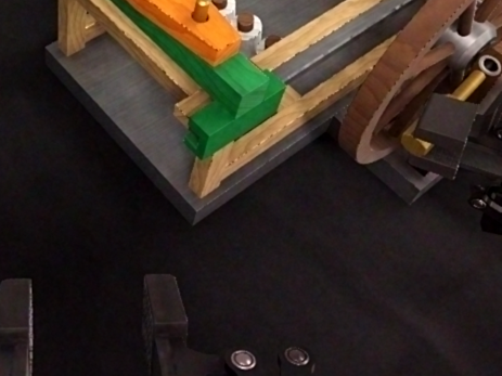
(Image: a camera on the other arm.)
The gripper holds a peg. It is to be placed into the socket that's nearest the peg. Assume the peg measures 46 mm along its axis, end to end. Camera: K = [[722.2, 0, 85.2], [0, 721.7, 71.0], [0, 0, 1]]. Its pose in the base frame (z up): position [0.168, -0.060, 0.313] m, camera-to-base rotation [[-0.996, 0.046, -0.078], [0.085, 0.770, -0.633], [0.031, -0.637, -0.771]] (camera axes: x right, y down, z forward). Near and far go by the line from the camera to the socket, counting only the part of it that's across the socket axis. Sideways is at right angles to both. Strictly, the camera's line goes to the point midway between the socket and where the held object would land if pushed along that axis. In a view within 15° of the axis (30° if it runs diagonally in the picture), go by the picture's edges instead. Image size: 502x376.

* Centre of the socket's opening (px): (490, 65)
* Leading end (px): (480, 73)
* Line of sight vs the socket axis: 44 degrees
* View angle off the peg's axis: 50 degrees
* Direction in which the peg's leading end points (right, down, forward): [0.74, -0.59, 0.33]
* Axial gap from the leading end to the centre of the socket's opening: 7.2 mm
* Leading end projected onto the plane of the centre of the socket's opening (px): (491, 65)
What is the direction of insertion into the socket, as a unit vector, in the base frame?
[-0.85, -0.52, 0.03]
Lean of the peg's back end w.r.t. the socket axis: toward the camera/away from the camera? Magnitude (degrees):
Away, 5 degrees
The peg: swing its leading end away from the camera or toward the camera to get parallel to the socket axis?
Away
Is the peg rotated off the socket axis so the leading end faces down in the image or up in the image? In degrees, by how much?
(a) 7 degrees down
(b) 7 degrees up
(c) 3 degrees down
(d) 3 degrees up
b
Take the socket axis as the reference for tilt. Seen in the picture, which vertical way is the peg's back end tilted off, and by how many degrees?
Down, 7°
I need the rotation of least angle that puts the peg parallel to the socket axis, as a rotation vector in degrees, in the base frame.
[3, -6, -6]
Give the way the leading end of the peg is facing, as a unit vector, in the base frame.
[-0.79, -0.60, 0.14]
